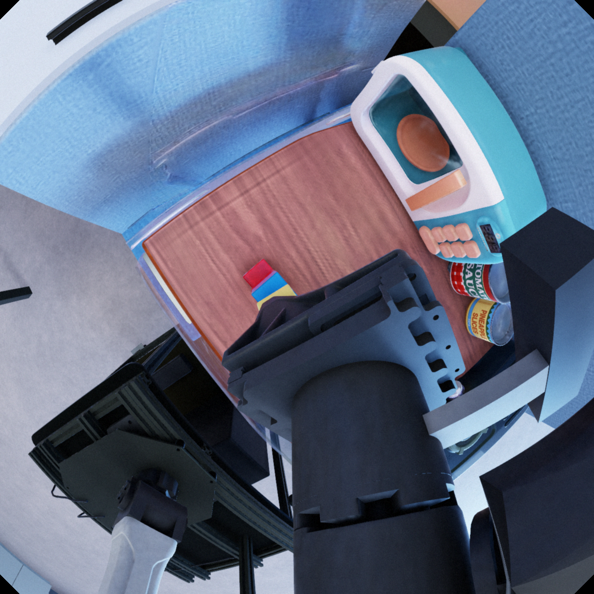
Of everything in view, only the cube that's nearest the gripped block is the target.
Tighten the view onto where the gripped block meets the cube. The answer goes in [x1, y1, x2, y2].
[220, 260, 340, 380]
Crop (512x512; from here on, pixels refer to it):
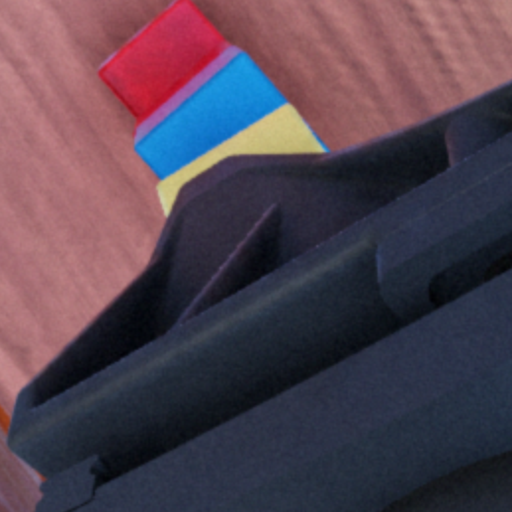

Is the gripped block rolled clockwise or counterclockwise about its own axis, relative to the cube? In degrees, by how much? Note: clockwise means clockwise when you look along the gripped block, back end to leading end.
clockwise, 8 degrees

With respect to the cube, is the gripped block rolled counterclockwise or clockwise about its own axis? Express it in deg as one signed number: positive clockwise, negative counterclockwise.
8

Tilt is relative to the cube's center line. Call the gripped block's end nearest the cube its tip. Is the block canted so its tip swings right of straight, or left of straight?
Left

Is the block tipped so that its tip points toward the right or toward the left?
Its tip points toward the left.

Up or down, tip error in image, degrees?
Up 14°

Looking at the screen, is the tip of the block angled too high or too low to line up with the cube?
Too high

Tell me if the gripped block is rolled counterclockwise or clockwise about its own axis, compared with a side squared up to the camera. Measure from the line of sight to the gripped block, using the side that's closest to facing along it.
counterclockwise

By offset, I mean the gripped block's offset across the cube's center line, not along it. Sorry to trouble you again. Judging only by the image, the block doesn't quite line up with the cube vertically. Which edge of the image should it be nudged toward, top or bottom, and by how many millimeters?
Top, 8 mm

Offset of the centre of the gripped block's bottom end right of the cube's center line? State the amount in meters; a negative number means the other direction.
0.004

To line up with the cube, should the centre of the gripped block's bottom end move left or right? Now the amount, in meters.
left, 0.004 m
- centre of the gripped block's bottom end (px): (262, 203)
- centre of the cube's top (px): (236, 154)
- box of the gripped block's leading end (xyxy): [154, 98, 364, 302]

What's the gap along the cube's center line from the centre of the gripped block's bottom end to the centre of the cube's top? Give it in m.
Unclear when looking along the axis: about 0.000 to 0.018 m. A look from the side would help.
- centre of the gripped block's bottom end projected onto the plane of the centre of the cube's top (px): (257, 194)
